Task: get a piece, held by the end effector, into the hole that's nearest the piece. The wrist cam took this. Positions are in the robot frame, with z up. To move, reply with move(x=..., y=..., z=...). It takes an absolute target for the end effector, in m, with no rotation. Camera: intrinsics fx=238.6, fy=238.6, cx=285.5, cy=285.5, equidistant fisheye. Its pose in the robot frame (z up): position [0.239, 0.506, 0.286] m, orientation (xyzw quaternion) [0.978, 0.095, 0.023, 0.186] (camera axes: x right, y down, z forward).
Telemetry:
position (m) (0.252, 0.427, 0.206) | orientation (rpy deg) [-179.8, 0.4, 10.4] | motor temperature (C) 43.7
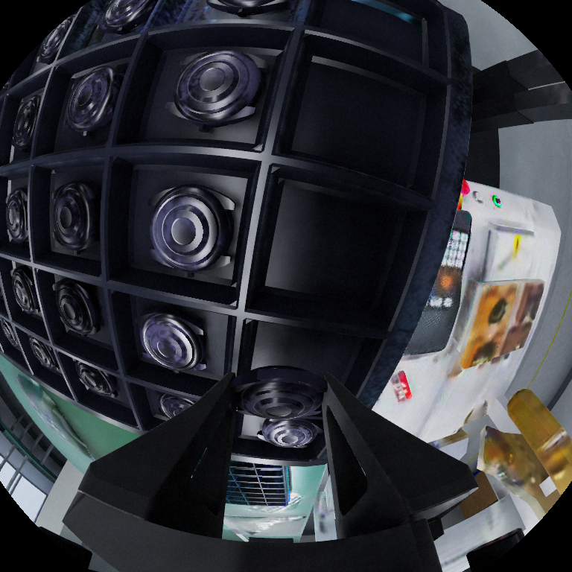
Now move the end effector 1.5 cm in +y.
move(x=0.252, y=0.442, z=0.206)
